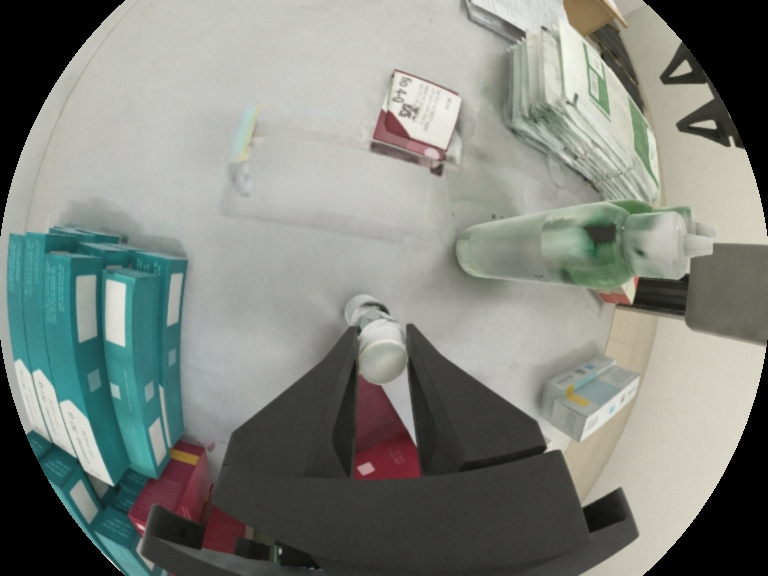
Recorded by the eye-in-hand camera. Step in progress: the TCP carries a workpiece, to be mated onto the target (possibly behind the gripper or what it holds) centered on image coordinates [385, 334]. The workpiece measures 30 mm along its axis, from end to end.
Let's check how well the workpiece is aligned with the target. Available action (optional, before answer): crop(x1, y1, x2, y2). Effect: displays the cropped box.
crop(350, 280, 450, 380)
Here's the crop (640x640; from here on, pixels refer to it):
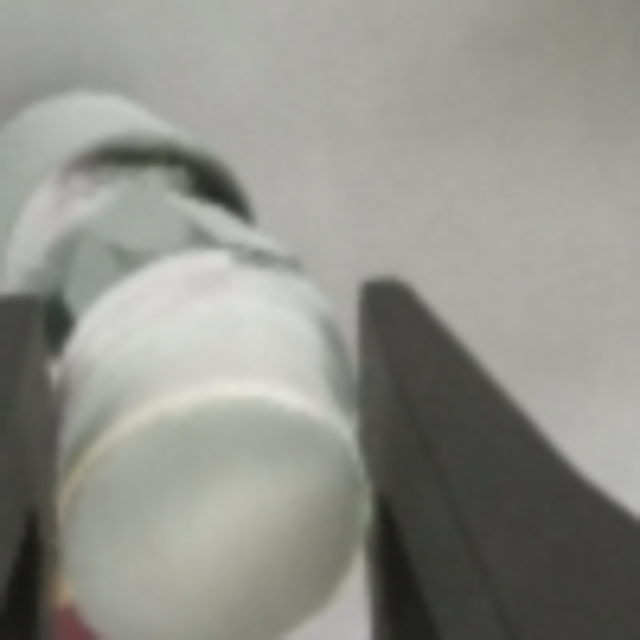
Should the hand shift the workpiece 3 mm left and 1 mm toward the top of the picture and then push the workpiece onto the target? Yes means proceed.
No. That move goes the wrong way. Tilt the workpiece's tail end 12° right, pivoting on its leading end. Shift the workpiece 3 mm right and 1 mm toward the top of the picture. Then push it straight on.
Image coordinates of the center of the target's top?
[224, 347]
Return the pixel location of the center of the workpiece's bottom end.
[199, 384]
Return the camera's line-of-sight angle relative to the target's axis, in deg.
21°
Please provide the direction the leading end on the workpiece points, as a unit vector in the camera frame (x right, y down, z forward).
[-0.03, -0.11, 0.99]
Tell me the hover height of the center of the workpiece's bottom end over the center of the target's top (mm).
6 mm
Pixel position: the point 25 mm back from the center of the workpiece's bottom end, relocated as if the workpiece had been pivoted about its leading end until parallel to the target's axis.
[299, 496]
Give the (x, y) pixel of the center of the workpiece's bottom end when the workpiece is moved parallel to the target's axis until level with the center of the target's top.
[181, 364]
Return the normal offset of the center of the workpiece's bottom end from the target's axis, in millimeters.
4 mm
